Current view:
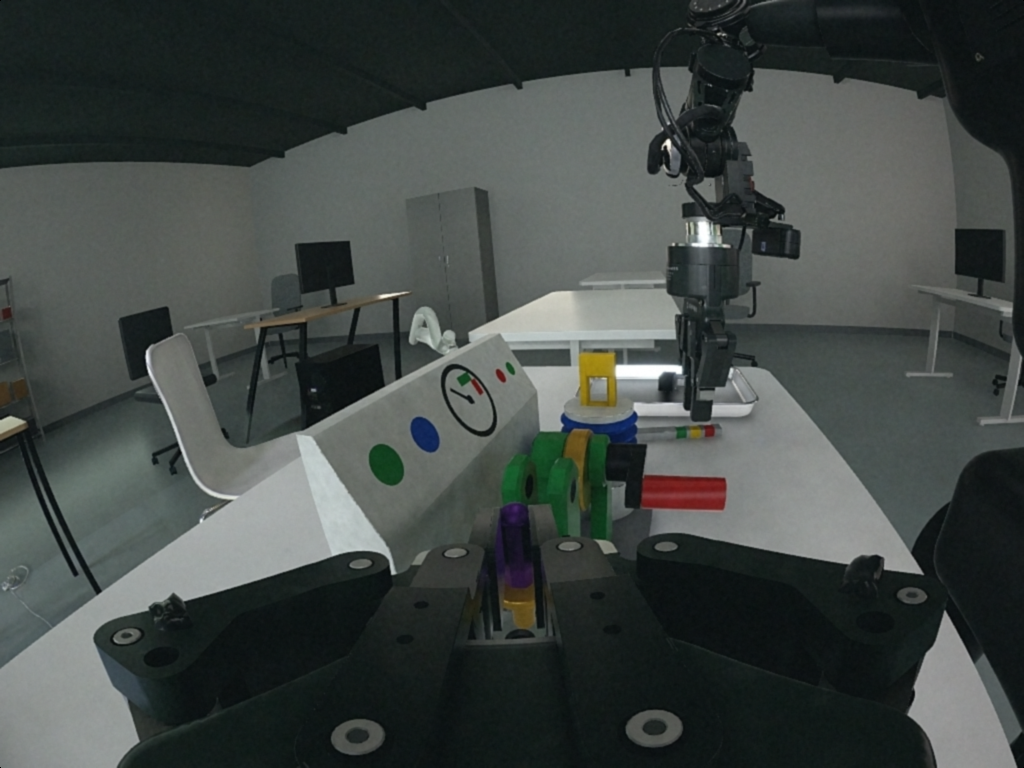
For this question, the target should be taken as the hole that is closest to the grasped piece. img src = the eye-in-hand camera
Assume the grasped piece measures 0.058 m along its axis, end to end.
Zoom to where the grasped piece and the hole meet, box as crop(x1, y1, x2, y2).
crop(480, 550, 620, 690)
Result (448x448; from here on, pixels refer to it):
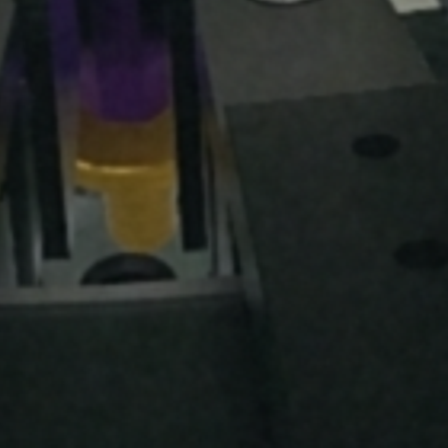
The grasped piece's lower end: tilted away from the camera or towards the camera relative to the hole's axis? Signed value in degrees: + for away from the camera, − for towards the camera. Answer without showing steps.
+6
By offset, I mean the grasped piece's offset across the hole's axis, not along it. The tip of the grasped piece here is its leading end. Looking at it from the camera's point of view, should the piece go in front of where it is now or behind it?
behind
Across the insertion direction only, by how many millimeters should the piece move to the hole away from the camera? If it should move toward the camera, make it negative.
+4.7 mm
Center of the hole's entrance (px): (128, 288)
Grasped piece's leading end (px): (144, 238)
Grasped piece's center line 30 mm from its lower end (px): (127, 70)
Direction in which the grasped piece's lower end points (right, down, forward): [0.07, 0.92, 0.38]
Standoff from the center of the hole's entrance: 14.5 mm
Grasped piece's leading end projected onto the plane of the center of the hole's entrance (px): (152, 313)
